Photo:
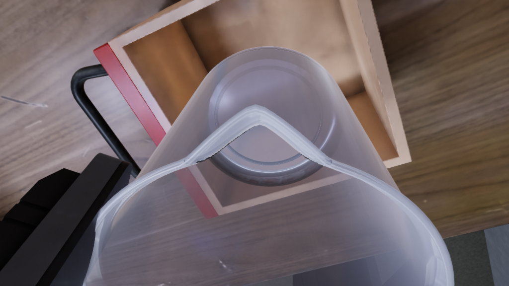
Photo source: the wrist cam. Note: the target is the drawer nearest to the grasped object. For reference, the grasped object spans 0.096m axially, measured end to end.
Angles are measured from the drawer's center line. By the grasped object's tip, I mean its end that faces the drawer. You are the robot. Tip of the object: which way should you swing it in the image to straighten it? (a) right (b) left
a
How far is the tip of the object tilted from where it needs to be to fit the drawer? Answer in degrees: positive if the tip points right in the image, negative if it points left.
-2°
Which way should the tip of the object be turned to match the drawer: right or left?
Right
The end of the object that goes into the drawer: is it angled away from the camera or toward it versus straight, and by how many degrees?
Away from the camera, 3°
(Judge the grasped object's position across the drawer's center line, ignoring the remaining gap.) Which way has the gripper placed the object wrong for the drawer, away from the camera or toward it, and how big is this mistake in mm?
Away from the camera, 1.4 mm.
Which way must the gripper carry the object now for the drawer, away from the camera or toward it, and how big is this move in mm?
Toward the camera, 1.4 mm.
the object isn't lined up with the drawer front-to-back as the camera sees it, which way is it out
back, away from the camera
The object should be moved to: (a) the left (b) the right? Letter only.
a
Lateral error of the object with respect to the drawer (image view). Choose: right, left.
Right
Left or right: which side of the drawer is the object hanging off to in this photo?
right
